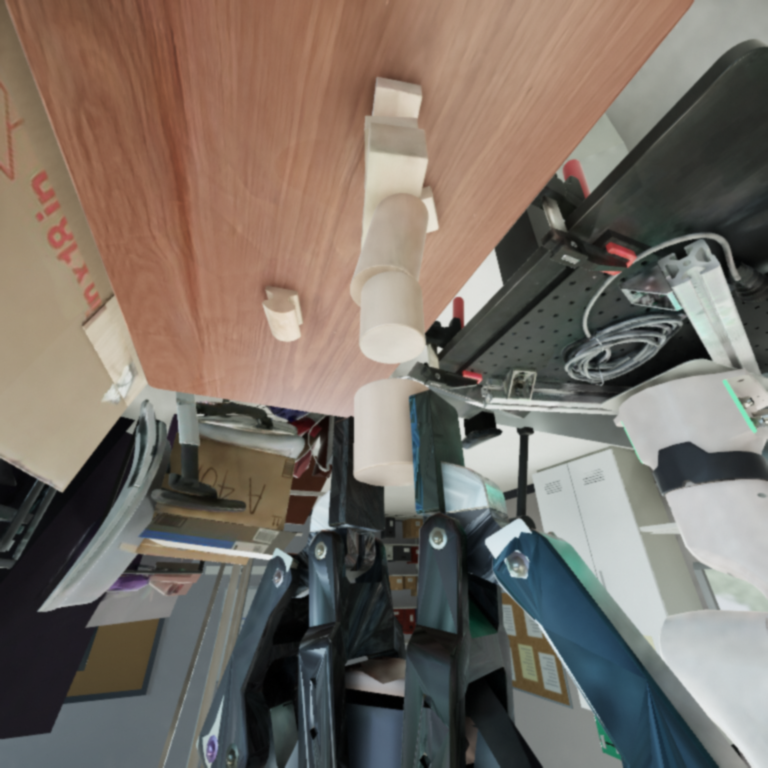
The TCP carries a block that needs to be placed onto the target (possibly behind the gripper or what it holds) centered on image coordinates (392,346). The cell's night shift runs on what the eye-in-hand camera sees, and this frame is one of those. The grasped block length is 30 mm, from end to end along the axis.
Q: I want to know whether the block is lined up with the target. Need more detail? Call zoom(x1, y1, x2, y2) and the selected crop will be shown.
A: zoom(250, 270, 500, 520)
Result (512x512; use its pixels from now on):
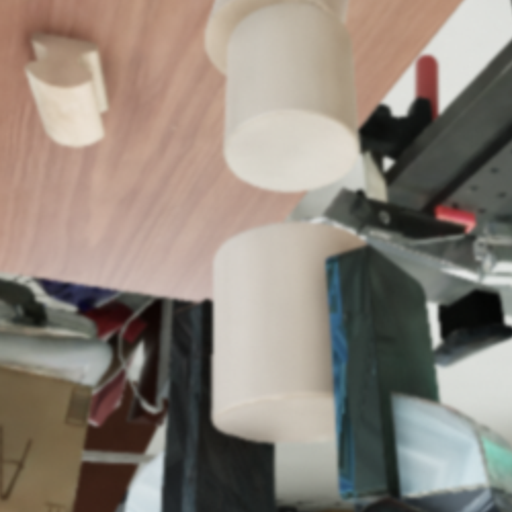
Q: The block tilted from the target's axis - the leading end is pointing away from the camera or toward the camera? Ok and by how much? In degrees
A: 0 degrees
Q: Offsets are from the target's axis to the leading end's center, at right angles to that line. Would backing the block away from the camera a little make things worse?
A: No
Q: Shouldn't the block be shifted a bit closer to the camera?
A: No
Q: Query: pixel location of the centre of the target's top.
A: [292, 156]
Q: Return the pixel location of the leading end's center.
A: [292, 260]
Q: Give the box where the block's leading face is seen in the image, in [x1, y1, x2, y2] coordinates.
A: [213, 219, 371, 293]
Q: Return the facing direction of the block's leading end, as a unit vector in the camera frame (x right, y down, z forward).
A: [-0.03, -0.87, 0.49]
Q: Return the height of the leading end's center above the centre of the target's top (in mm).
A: 28 mm
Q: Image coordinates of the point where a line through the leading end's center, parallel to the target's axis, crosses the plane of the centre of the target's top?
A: [290, 136]
